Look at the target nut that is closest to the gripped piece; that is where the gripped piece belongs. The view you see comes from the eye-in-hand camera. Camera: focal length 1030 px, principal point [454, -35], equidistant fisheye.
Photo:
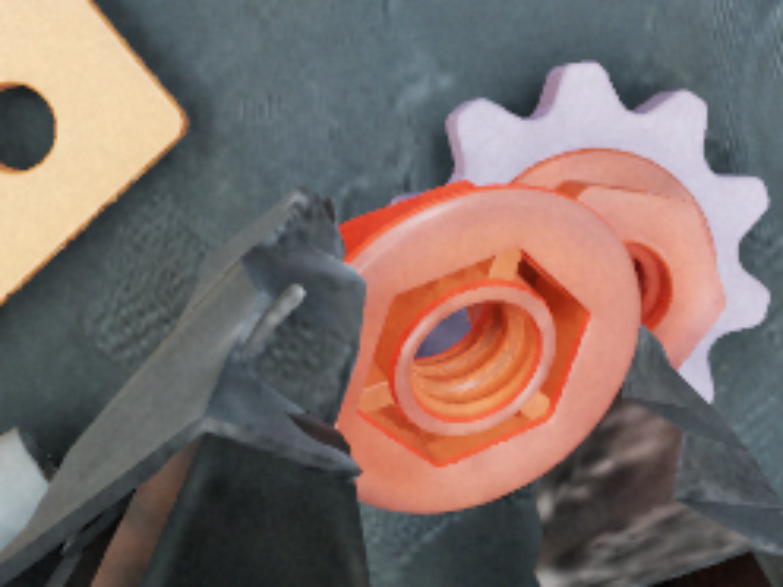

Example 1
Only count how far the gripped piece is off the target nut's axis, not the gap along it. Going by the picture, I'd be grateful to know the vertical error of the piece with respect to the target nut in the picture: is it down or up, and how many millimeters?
Up, 2.5 mm

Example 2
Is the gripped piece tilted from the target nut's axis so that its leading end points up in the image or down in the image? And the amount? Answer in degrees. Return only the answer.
Up, 19 deg

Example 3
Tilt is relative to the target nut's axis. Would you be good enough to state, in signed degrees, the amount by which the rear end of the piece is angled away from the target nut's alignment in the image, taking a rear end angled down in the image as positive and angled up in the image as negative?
+19°

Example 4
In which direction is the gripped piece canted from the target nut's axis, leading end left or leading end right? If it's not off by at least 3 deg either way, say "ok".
Left

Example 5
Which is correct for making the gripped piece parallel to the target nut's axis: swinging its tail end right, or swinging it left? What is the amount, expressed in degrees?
Left, 15 deg
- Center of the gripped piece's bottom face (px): [426, 302]
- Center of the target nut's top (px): [623, 293]
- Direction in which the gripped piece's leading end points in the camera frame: [-0.40, -0.18, 0.90]
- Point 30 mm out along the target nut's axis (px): [726, 339]
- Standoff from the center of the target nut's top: 15.4 mm
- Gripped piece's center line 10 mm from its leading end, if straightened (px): [441, 320]
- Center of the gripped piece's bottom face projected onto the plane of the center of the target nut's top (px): [407, 280]
